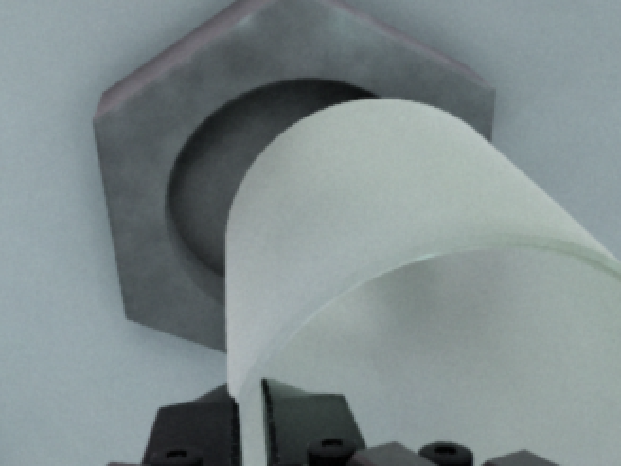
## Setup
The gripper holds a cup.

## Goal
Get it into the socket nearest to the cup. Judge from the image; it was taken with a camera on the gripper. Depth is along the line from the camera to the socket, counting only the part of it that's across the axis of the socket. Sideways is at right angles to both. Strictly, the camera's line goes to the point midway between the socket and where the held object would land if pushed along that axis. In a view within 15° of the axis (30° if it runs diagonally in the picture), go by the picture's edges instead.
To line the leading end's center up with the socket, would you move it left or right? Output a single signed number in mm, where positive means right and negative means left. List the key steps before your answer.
Leading end at (367, 230), socket at (302, 210)
Gap along the axis ≈ 18.8 mm
Pushed straight in, it lands at (353, 199)
Its miss has a component of 51.9 px right
Scale that way ≈ 3.45 px/mm
Offset = 51.9 / 3.45 = 15.0 mm
=> -15.0
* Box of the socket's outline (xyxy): [165, 78, 434, 322]
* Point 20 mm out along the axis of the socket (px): (312, 244)
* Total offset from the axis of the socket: 15.3 mm
